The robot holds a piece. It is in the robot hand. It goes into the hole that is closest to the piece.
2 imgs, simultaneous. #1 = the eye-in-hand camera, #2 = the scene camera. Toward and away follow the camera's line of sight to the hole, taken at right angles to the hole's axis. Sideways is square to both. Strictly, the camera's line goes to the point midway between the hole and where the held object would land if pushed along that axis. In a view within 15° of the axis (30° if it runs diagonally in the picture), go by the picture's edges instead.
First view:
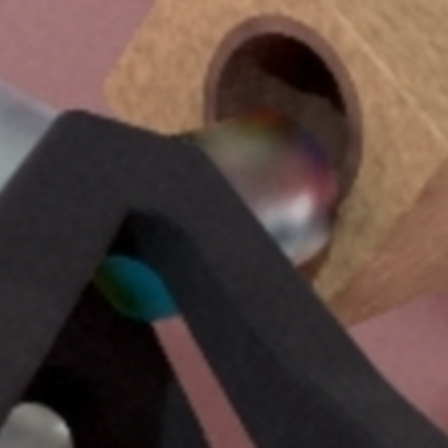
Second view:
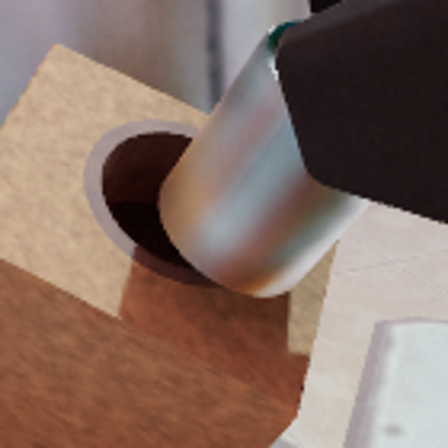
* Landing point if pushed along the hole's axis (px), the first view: (290, 183)
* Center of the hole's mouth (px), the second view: (183, 197)
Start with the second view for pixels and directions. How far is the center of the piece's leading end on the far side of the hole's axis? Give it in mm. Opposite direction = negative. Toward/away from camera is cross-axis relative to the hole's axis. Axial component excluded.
-3.3
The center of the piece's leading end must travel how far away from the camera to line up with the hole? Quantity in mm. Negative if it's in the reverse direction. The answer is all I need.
+3.3
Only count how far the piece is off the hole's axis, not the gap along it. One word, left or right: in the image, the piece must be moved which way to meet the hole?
left
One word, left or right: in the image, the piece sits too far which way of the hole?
right
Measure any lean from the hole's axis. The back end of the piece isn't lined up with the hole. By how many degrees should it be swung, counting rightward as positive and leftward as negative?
-4.6°
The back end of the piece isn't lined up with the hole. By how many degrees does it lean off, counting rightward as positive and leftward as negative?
+4.6°
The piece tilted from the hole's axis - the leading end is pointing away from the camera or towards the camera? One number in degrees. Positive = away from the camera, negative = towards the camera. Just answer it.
-6.3
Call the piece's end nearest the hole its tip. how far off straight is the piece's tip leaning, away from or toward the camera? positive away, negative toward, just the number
-6.3°
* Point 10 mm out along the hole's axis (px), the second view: (217, 138)
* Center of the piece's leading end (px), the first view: (270, 189)
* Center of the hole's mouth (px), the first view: (279, 121)
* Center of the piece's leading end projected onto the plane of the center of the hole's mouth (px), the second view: (220, 245)
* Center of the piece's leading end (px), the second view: (231, 228)
